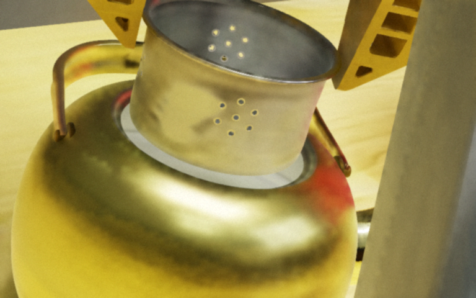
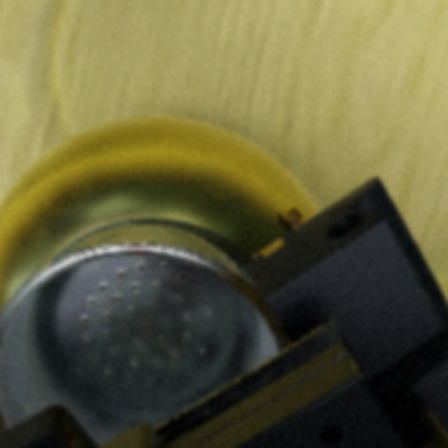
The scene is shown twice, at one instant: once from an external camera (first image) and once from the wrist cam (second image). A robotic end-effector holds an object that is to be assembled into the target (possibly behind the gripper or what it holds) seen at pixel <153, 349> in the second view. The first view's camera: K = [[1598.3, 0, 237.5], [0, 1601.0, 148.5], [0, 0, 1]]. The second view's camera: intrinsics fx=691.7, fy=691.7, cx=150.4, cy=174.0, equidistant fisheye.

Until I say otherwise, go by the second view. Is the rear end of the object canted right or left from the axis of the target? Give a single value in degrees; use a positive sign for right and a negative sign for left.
0

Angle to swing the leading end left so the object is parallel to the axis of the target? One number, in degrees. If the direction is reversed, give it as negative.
0

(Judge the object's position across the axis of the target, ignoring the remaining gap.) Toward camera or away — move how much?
7 mm away from the camera.

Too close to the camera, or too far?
Too close.
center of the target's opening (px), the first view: (215, 133)
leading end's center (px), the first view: (212, 137)
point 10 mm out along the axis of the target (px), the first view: (222, 109)
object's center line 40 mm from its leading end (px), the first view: (240, 39)
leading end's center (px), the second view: (145, 328)
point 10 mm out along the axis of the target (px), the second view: (152, 362)
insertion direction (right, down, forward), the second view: [0.04, -0.14, 0.99]
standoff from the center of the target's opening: 2 mm
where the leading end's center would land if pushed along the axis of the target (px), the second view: (145, 326)
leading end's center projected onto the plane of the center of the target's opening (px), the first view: (211, 141)

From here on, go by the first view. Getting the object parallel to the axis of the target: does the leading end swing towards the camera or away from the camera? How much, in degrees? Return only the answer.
0°
